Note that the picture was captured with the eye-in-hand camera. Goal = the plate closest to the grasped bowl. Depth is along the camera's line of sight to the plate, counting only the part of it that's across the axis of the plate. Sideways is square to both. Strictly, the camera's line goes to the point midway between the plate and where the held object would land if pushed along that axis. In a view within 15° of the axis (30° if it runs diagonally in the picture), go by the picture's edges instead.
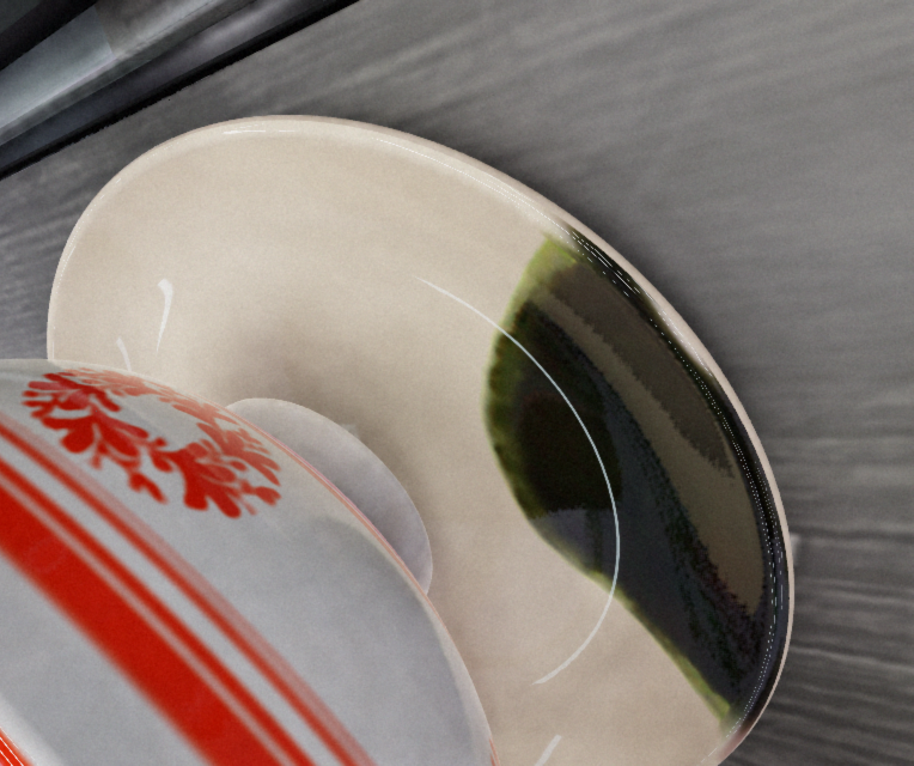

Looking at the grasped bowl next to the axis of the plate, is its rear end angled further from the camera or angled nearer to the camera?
Further
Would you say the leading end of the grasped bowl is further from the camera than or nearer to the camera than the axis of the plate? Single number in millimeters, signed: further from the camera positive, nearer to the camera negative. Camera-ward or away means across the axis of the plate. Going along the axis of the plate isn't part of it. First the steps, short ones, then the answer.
Leading end at [314, 506], plate at [309, 527]
Gap along the axis ≈ 4.3 mm
Pushed straight in, it lands at [326, 493]
Its miss has a component of 36.7 px nearer to the camera
Scale that way ≈ 3.31 px/mm
Offset = 36.7 / 3.31 = 11.1 mm
Answer: -11.1
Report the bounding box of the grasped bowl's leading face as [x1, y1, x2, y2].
[215, 394, 436, 607]
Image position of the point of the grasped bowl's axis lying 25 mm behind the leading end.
[224, 607]
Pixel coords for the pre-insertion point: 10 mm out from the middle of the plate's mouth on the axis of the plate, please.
[281, 559]
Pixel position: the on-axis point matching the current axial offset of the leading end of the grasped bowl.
[297, 540]
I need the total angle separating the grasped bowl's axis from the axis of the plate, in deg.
7
